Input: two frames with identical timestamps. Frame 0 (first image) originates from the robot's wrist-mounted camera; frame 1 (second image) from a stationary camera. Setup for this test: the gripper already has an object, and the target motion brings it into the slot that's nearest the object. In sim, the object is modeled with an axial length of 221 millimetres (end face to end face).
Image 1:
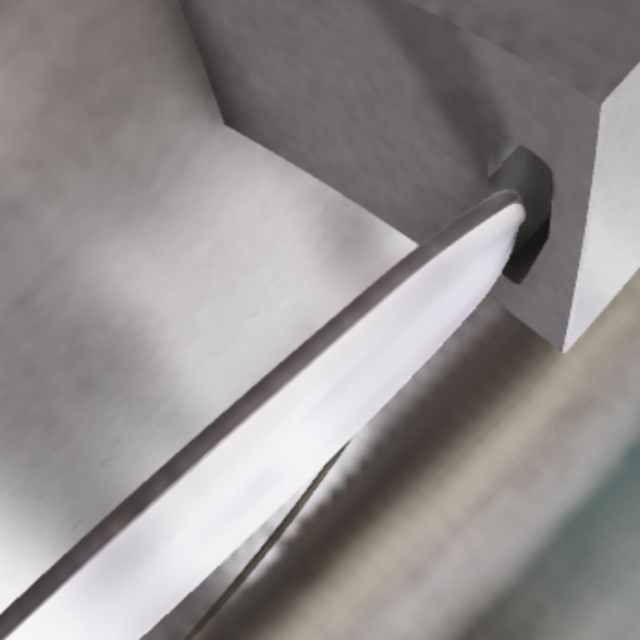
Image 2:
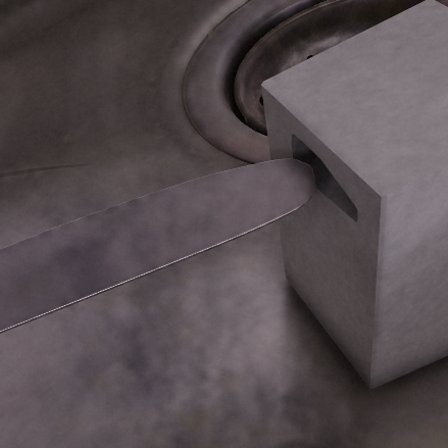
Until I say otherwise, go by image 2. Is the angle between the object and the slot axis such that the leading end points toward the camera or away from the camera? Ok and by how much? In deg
Toward, 1°

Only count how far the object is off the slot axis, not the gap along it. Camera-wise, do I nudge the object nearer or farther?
nearer

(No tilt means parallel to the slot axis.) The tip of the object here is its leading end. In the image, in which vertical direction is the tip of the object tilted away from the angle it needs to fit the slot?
Down

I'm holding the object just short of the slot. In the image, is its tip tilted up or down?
Down
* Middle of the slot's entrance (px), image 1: [517, 218]
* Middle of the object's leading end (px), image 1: [521, 212]
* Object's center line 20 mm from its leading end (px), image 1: [392, 348]
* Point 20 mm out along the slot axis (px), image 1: [384, 355]
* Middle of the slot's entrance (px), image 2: [322, 178]
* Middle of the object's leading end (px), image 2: [314, 170]
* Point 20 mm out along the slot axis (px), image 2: [205, 234]
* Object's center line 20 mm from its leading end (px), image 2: [194, 217]
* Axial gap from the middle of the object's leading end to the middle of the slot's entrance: 0.04 cm
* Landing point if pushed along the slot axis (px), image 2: [316, 169]
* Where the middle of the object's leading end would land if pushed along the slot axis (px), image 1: [523, 210]

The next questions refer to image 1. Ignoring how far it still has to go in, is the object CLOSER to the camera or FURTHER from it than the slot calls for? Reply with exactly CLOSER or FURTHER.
CLOSER

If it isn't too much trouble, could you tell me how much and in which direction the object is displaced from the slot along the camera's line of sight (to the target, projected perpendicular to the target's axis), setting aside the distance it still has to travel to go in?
1.9 mm toward the camera
